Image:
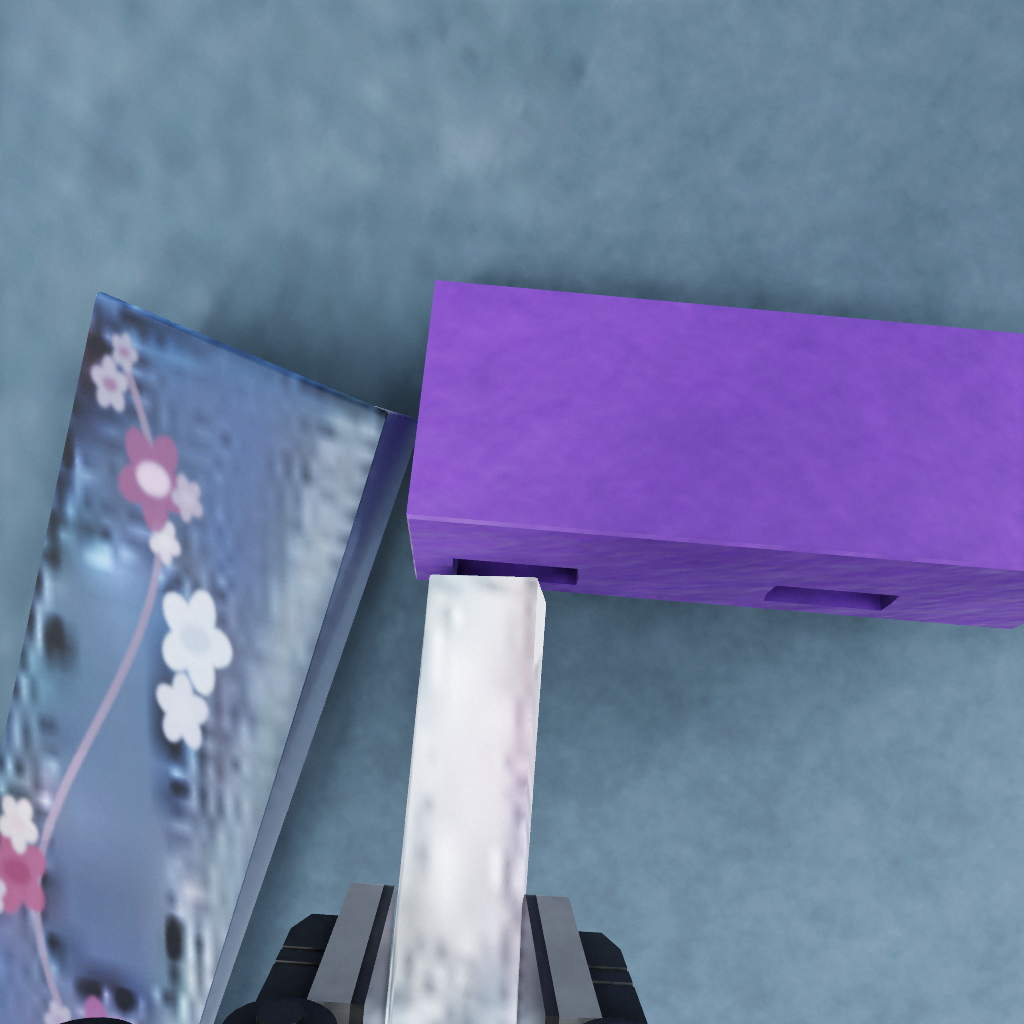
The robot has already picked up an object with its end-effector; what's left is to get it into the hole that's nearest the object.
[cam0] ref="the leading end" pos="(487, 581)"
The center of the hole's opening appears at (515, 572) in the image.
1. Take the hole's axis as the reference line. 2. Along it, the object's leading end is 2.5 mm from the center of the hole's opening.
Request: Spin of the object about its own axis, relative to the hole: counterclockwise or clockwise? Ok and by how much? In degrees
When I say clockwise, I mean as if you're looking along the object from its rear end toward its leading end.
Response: 8.1° counterclockwise
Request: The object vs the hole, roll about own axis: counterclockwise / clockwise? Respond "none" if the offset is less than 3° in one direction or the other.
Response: counterclockwise
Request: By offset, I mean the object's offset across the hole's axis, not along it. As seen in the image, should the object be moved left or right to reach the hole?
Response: Right
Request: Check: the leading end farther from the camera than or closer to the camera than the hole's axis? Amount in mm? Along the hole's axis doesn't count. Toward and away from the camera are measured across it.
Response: 0.7 mm closer
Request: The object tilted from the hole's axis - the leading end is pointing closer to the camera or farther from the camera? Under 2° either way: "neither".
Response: neither
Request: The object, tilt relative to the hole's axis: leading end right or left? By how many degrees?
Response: 0.2° right
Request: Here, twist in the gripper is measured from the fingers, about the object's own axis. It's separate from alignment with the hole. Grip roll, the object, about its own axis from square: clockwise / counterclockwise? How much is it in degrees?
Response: 9.0° counterclockwise
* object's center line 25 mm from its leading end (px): (475, 718)
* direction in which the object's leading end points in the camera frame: [0.07, -0.91, 0.40]
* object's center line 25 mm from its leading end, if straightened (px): (475, 719)
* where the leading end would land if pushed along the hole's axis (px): (488, 568)
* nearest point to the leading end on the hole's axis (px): (514, 585)
